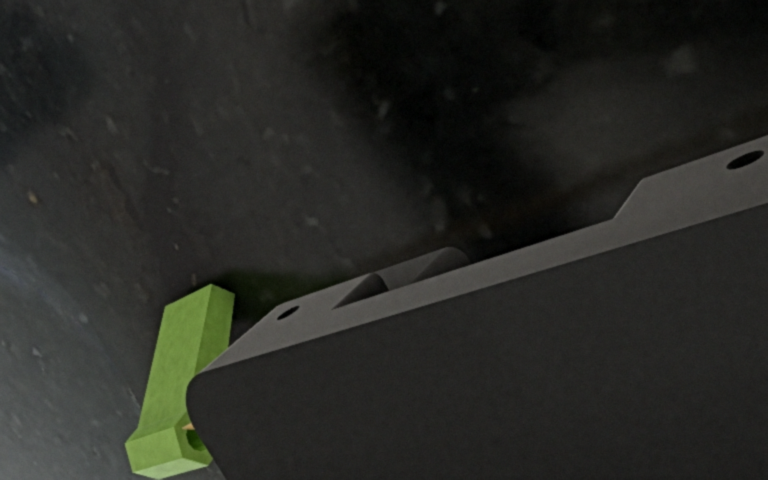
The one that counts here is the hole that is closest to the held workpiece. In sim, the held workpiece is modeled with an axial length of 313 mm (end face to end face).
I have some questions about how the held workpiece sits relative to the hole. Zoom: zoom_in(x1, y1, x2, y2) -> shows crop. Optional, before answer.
zoom_in(140, 360, 260, 480)
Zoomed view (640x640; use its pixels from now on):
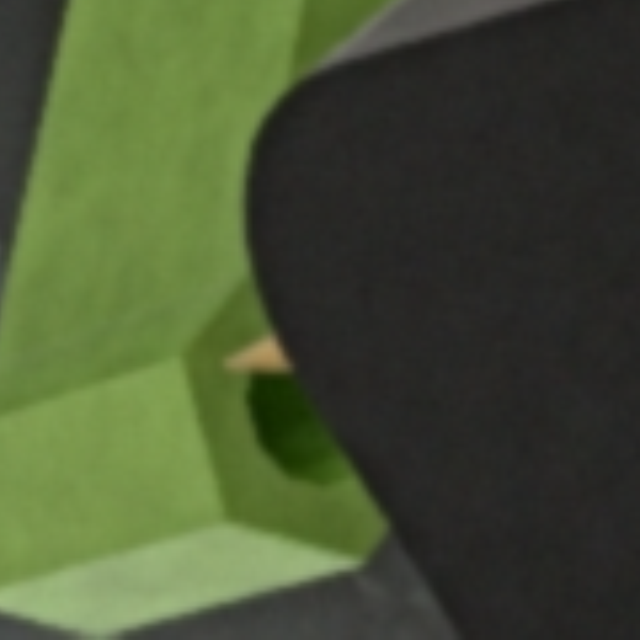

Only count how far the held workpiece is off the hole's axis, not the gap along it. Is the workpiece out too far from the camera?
No

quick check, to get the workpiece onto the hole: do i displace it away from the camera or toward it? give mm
away from the camera, 6 mm

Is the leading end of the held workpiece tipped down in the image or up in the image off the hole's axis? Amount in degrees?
Unclear from this view: somewhere between 24.0 degrees up and 6.0 degrees down. I'd look again from closer, or from another side.

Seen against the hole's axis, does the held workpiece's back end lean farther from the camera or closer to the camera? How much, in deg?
Can't tell exactly from this view: somewhere between 20.0 degrees closer and 9.0 degrees farther. A closer look or another angle would help.
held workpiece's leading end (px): [227, 364]
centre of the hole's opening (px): [319, 400]
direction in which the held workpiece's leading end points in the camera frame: [-0.71, 0.27, 0.65]
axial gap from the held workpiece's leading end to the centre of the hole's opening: 1 mm
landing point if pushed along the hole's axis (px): [217, 367]
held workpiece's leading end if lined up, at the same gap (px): [329, 397]
